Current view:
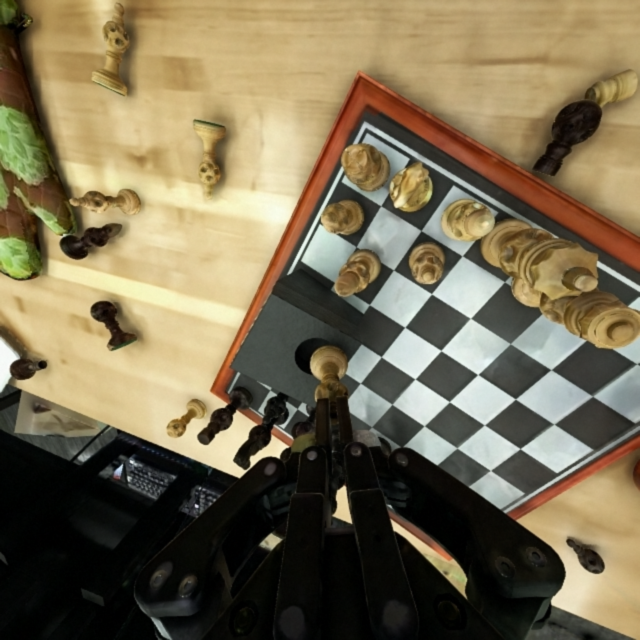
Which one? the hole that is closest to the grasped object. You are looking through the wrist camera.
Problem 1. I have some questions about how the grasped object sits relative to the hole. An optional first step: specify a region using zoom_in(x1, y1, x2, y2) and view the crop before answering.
zoom_in(230, 280, 380, 430)
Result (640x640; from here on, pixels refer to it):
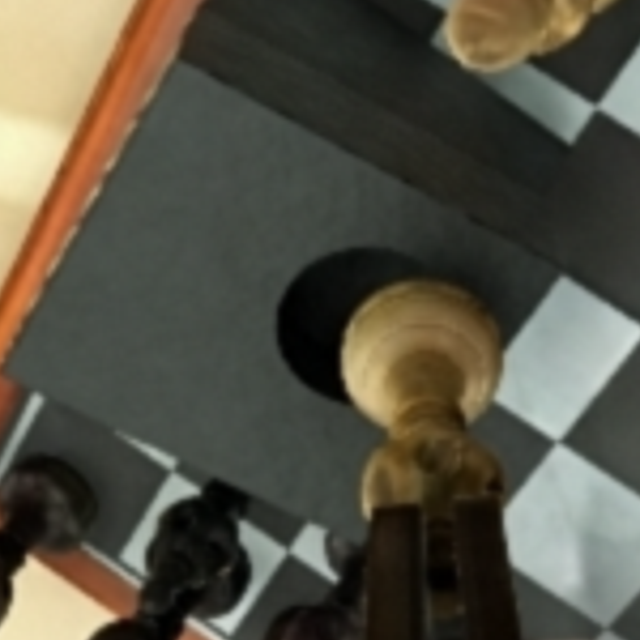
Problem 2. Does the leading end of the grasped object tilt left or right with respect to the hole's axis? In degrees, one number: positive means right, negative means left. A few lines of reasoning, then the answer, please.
Leading end at [421, 347]
50 mm back along its center line: [433, 518]
If it were straight, that would be at [434, 529]
The difference has a component of 0.6 px left
At about 6.95 px/mm, that's 0.6 / 6.95 = 0.1 mm
Its tail end leans asin(0.1 / 50) = 0° that way
Final answer: 0
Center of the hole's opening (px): [367, 328]
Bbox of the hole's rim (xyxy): [276, 247, 458, 405]
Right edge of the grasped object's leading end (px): [500, 345]
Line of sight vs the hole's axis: 30 degrees
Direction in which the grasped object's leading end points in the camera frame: [-0.01, -0.36, 0.93]
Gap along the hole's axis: 6.6 mm
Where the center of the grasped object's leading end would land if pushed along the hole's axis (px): [420, 329]
